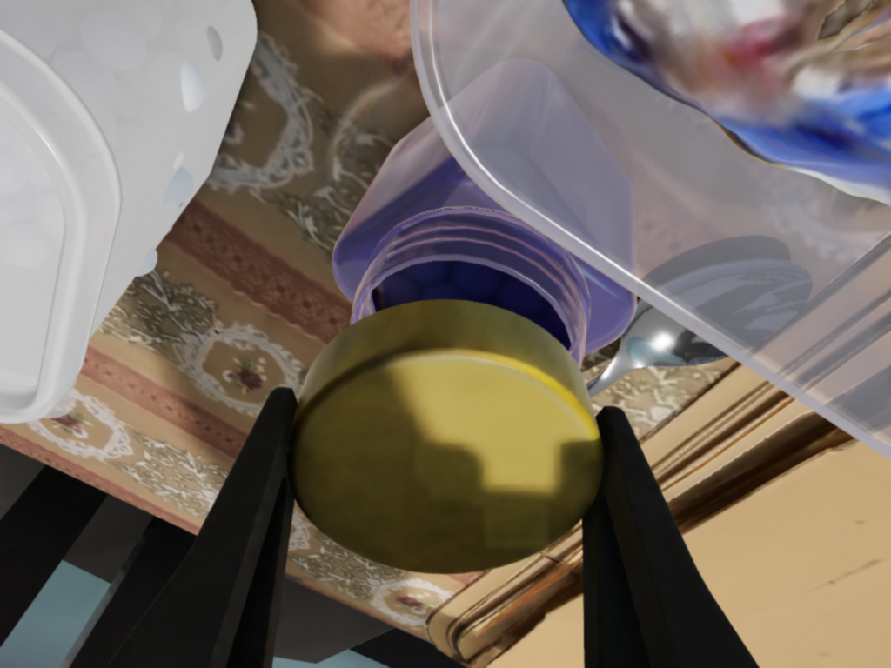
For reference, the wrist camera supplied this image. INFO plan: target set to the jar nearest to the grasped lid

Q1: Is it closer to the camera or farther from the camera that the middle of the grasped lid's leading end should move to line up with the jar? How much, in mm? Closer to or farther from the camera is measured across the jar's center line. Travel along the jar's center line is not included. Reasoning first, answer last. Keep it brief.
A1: Leading end at [444, 420], jar at [461, 351]
Gap along the axis ≈ 20.8 mm
Pushed straight on, it lands at [463, 351]
Its miss has a component of 1.1 px closer to the camera
Scale that way ≈ 3.26 px/mm
Offset = 1.1 / 3.26 = 0.3 mm
Answer: Farther, 0.3 mm
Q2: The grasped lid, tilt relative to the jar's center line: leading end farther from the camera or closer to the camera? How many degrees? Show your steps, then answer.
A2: Leading end at [444, 420]
10 mm back along its center line: [444, 457]
If it were straight, that would be at [433, 460]
The difference has a component of 4.9 px closer to the camera
At about 3.27 px/mm, that's 4.9 / 3.27 = 1.5 mm
Its rear end leans asin(1.5 / 10) = 9° that way, so its leading end points farther from the camera
Answer: Farther, 9 degrees
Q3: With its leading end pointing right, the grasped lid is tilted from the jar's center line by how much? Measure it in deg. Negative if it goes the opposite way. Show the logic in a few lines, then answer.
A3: Leading end at [444, 420]
10 mm back along its center line: [444, 457]
If it were straight, that would be at [433, 460]
The difference has a component of 9.4 px right
At about 5.36 px/mm, that's 9.4 / 5.36 = 1.8 mm
Its rear end leans asin(1.8 / 10) = 10° that way, so its leading end points left
Answer: -10
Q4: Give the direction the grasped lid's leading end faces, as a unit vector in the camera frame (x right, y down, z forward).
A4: [0.00, -0.57, 0.82]
